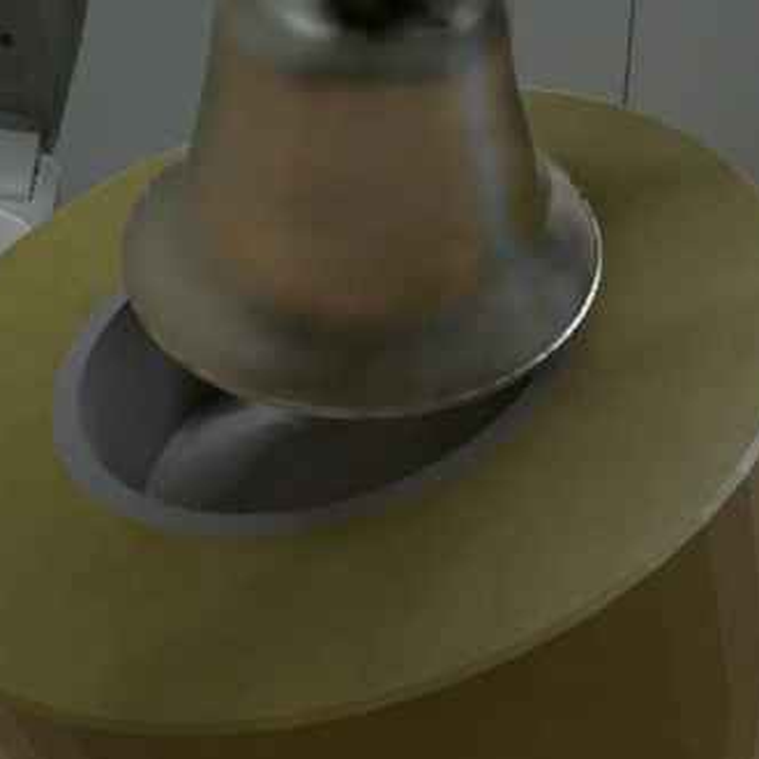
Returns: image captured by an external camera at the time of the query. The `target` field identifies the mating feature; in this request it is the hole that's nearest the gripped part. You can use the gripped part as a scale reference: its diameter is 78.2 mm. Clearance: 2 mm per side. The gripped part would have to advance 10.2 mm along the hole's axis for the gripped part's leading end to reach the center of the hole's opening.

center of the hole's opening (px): [315, 334]
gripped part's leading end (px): [364, 248]
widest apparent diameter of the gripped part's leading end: 478 px
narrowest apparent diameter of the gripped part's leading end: 314 px
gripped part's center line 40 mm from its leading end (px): [362, 37]
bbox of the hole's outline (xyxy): [77, 192, 559, 513]
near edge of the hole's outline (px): [361, 494]
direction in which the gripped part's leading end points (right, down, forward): [-0.04, 0.68, 0.73]
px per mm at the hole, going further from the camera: 3.5
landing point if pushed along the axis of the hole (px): [378, 297]
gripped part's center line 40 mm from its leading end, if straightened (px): [297, 28]
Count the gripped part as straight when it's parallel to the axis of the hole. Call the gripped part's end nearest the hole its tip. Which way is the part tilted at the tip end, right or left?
Left
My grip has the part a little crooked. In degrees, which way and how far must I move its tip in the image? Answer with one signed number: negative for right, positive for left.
-12°
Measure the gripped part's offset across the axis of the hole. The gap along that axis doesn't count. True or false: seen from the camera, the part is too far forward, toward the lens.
False
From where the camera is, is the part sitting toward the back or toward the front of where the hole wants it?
back
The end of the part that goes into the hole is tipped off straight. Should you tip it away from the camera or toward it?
toward
